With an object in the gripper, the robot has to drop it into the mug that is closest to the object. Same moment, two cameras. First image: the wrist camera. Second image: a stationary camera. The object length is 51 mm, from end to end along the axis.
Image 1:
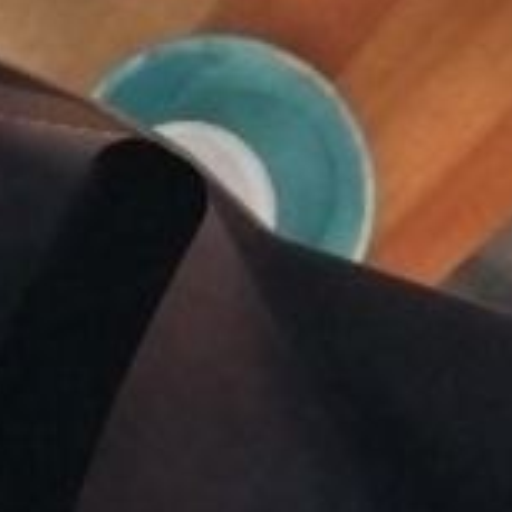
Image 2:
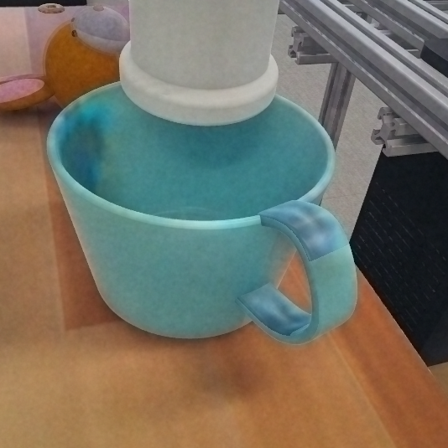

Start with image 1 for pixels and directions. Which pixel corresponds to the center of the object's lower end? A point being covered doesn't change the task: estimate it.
(188, 211)
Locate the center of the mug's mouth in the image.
(201, 203)
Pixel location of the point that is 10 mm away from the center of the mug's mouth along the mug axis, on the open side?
(188, 209)
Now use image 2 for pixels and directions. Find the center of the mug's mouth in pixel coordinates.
(194, 134)
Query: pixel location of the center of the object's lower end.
(198, 84)
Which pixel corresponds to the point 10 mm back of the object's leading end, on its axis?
(202, 31)
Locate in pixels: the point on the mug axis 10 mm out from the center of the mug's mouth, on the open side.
(197, 88)
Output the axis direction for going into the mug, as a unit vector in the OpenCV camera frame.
[-0.08, 0.71, 0.70]
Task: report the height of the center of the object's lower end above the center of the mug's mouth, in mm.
11
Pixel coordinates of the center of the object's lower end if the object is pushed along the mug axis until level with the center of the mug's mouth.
(195, 134)
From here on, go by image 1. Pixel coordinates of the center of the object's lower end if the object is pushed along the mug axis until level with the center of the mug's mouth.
(201, 204)
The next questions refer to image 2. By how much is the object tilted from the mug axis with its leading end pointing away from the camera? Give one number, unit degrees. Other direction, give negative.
5
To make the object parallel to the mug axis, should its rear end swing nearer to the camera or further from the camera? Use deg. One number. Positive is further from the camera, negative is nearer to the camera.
5
